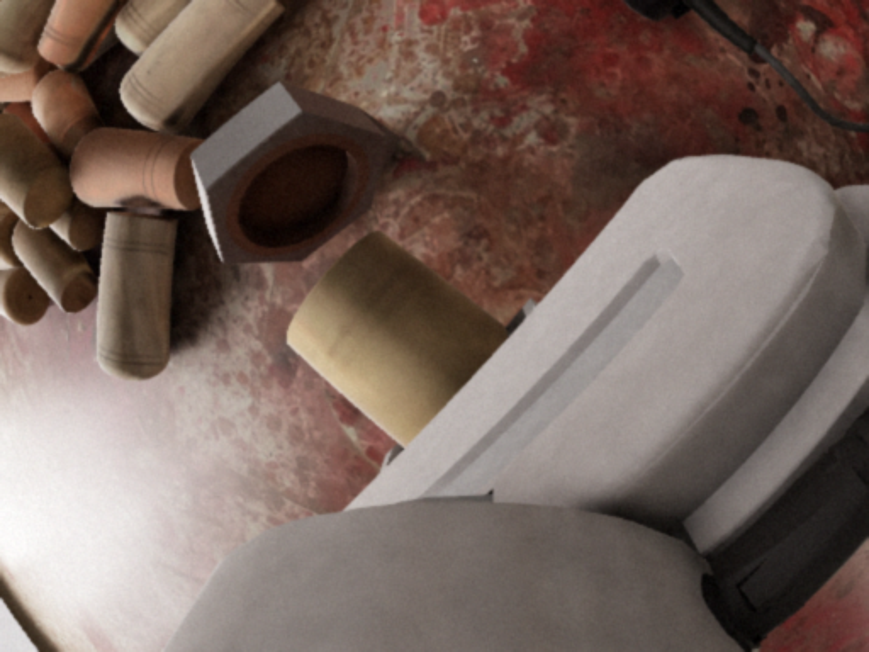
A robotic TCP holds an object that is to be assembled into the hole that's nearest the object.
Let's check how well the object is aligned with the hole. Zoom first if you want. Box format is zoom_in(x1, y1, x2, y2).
zoom_in(0, 40, 500, 540)
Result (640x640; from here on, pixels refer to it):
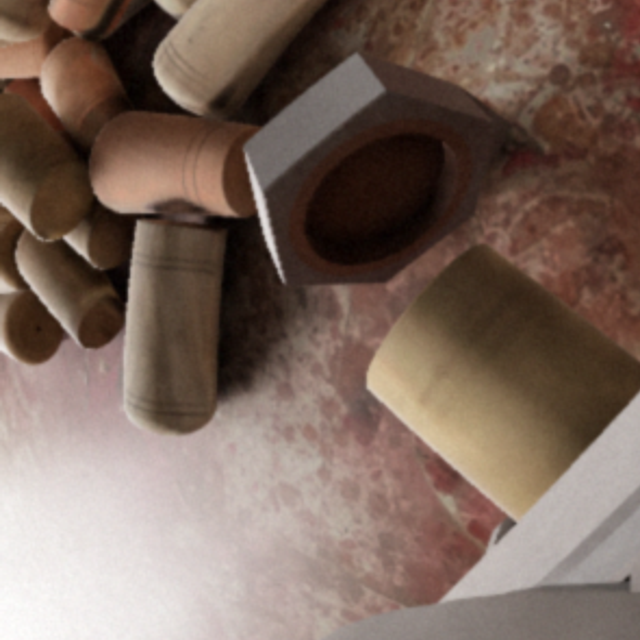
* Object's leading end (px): (426, 315)
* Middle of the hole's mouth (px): (384, 204)
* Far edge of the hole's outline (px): (408, 246)
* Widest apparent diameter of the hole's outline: 171 px
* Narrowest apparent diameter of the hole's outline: 109 px
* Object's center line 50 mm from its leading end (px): (554, 422)
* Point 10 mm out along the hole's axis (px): (396, 223)
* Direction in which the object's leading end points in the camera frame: [-0.77, -0.64, -0.05]
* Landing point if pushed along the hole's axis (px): (367, 216)
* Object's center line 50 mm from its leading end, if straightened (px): (515, 454)
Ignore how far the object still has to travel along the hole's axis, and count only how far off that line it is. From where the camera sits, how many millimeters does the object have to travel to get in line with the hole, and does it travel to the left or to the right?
7.2 mm, to the right
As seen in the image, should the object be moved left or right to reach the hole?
Right
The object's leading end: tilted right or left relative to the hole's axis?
Left
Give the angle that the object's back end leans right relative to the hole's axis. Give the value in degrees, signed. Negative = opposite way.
17
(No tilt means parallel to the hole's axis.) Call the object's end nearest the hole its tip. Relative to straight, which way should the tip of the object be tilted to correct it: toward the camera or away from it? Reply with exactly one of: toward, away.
away
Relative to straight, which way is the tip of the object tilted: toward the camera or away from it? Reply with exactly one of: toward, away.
toward
